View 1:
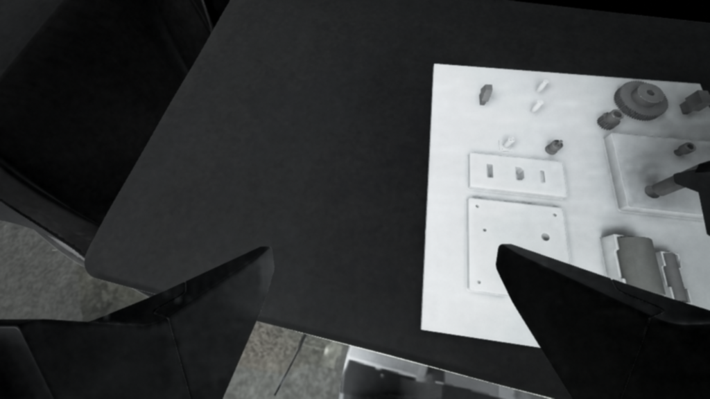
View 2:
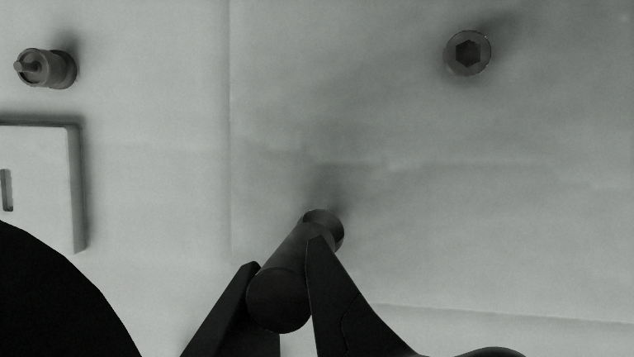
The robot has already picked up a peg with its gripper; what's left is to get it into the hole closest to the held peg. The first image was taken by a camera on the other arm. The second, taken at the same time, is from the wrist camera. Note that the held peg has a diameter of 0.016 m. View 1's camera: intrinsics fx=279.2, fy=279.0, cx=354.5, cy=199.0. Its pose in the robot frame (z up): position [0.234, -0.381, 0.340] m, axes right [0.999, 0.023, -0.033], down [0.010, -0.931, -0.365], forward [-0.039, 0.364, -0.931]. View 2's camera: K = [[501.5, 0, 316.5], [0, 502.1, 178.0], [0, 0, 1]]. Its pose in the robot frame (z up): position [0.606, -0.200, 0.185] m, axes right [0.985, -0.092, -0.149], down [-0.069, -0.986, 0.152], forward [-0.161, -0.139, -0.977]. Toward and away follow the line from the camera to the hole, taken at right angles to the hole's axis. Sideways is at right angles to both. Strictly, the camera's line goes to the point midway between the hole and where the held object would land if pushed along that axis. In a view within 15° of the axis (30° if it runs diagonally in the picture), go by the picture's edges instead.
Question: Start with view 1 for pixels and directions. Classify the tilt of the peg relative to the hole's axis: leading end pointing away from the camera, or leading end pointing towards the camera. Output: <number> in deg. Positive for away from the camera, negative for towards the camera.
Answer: -1

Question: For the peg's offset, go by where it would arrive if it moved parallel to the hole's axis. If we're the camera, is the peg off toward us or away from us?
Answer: toward us

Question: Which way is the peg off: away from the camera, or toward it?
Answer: toward
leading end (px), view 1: [659, 189]
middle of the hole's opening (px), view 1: [652, 191]
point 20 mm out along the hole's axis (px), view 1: [669, 184]
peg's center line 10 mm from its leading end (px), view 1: [667, 186]
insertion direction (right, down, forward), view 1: [0.03, 0.36, 0.93]
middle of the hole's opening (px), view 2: [319, 233]
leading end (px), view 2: [311, 245]
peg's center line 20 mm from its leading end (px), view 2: [300, 263]
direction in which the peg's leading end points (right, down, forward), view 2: [0.14, -0.13, 0.98]
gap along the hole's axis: 9.2 mm
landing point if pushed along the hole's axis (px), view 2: [315, 238]
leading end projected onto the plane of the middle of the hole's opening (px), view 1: [651, 192]

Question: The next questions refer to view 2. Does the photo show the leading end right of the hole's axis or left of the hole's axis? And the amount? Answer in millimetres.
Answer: 0.4 mm left
